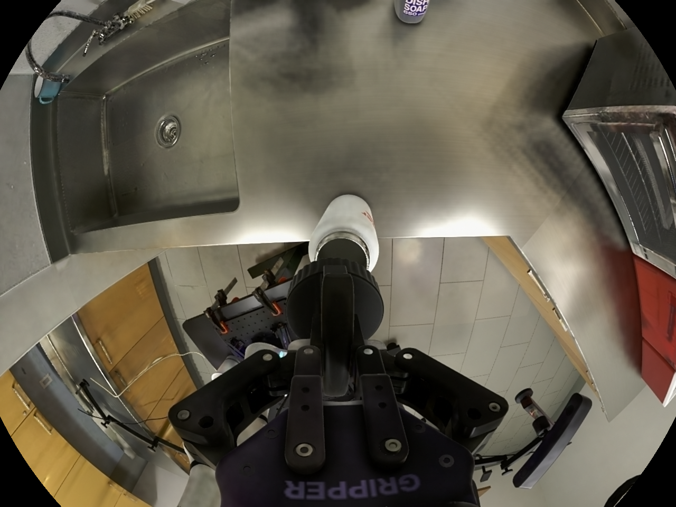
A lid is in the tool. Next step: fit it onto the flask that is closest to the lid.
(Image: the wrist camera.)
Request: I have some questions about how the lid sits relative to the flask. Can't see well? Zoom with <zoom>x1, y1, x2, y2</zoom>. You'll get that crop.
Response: <zoom>220, 150, 490, 420</zoom>
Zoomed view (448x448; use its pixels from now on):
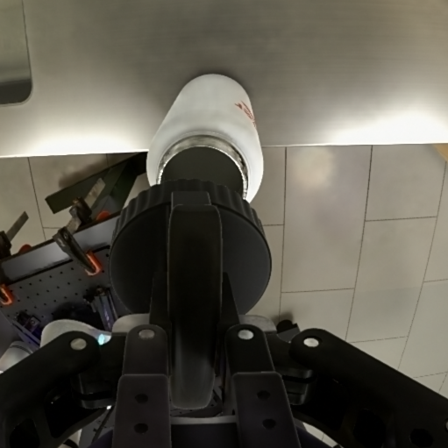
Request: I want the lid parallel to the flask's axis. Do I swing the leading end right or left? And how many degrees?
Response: Right, 5°
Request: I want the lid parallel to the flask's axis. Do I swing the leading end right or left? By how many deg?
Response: Right, 5°
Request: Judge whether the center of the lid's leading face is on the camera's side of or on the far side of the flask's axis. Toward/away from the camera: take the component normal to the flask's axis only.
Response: Camera's side
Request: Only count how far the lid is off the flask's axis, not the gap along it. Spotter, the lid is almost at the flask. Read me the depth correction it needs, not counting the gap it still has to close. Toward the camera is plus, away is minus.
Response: -13.9 mm
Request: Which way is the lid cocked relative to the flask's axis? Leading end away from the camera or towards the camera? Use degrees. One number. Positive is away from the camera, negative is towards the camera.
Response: 0
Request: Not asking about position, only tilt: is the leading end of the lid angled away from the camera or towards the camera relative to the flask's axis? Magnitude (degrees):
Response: 0°
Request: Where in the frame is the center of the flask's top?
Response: (201, 186)
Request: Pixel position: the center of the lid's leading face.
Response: (188, 246)
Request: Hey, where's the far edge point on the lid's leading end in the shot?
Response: (179, 304)
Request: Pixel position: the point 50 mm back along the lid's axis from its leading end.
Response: (189, 319)
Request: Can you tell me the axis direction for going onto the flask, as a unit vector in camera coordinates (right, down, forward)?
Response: [0.07, -0.36, 0.93]
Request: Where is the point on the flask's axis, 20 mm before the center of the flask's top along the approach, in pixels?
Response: (199, 199)
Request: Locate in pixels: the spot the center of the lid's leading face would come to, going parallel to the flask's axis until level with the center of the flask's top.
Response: (202, 167)
